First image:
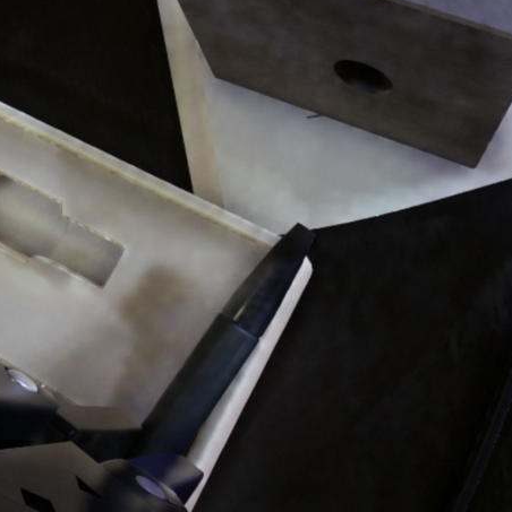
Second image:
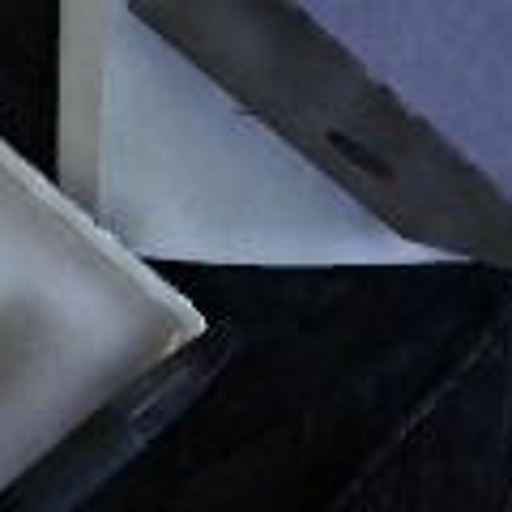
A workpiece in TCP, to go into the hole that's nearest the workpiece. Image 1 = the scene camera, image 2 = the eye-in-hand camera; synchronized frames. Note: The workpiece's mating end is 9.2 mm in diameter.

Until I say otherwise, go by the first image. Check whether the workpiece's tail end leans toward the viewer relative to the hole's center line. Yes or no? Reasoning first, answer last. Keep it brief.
If it were straight, the workpiece would be seen about 80° from end-on
It's seen about 86° from end-on
Its tail end leans 86 - 80 = 6° away from the viewer, so its leading end points toward the viewer
=> No
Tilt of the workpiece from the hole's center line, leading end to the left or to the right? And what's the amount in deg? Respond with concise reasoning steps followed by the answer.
Leading end at (306, 228)
30 mm back along its center line: (213, 364)
If it were straight, that would be at (241, 382)
The difference has a component of 33.6 px to the left
At about 5.57 px/mm, that's 33.6 / 5.57 = 6.0 mm
Its tail end leans asin(6.0 / 30) = 12° that way, so its leading end points to the right
=> 12 deg right
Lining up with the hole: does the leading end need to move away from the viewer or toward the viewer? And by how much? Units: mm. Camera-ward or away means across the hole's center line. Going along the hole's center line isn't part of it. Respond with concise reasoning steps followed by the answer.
The first image: leading end at (306, 228), hole at (363, 77)
The second image: leading end at (236, 328), hole at (361, 157)
Let g be the gap along the axis, d the offset away from the first image's camera, and s the offset to the right in the first image
s ≈ 1.1 mm
In the first image it looks 29.8 mm out along the axis: 0.91 g + 0.4 d = 29.8
In the second image it looks 0.3 mm across the axis (right is positive): -0.5 d + 0.87 s = 0.3
Solving: g = 32.2 mm, d = 1.3 mm
=> 1.3 mm toward
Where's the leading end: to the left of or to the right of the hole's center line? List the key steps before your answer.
Leading end at (306, 228), hole at (363, 77)
Gap along the axis ≈ 32.0 mm
Pushed straight in, it lands at (367, 82)
Its miss has a component of 5.7 px to the right
Scale that way ≈ 5.03 px/mm
Offset = 5.7 / 5.03 = 1.1 mm
=> Right
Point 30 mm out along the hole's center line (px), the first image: (305, 215)
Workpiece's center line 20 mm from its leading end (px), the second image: (136, 413)
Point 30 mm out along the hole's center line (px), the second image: (242, 316)
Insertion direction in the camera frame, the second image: [0.60, -0.80, 0.00]
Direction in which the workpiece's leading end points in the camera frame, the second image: [0.76, -0.65, 0.00]
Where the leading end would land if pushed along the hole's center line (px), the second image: (361, 160)
